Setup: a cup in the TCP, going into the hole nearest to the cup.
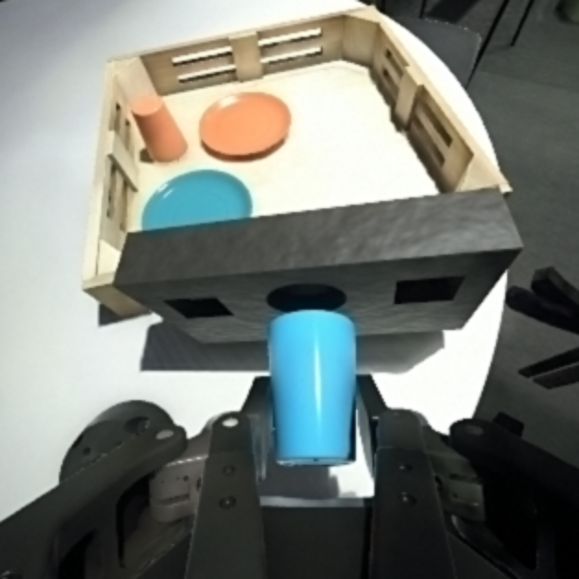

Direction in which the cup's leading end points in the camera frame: [0.00, -0.79, 0.61]
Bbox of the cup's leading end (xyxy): [267, 309, 354, 346]
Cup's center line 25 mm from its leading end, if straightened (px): x=312, y=385
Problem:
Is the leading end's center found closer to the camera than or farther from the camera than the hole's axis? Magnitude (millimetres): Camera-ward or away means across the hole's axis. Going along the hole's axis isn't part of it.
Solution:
Can't tell exactly from this view: somewhere between 12 mm closer and 1 mm closer. A closer look or another angle would help.
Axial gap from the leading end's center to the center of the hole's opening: 18 mm
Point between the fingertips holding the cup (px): x=313, y=399
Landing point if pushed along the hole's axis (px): x=309, y=295
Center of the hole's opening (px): x=306, y=300
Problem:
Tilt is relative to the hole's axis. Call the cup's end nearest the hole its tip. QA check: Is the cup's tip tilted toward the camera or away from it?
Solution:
The tip is tilted 7° away from the camera.
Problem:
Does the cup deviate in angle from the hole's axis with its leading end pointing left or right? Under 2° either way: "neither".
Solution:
neither
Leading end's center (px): x=310, y=329
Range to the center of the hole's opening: 17.6 cm
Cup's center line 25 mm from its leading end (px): x=313, y=384
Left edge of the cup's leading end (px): x=267, y=330
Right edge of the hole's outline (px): x=346, y=299
